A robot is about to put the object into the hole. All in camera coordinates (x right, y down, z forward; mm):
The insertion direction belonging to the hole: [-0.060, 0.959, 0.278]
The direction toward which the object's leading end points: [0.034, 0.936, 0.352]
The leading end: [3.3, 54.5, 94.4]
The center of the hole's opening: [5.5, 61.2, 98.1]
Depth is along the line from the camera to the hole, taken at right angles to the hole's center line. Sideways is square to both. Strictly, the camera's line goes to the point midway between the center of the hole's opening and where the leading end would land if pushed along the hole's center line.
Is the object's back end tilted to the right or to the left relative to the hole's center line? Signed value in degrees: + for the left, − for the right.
5
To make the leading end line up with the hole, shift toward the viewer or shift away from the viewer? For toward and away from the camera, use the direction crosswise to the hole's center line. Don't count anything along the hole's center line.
away
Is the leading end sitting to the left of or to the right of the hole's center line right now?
left
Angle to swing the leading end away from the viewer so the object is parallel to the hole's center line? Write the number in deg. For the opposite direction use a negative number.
-5
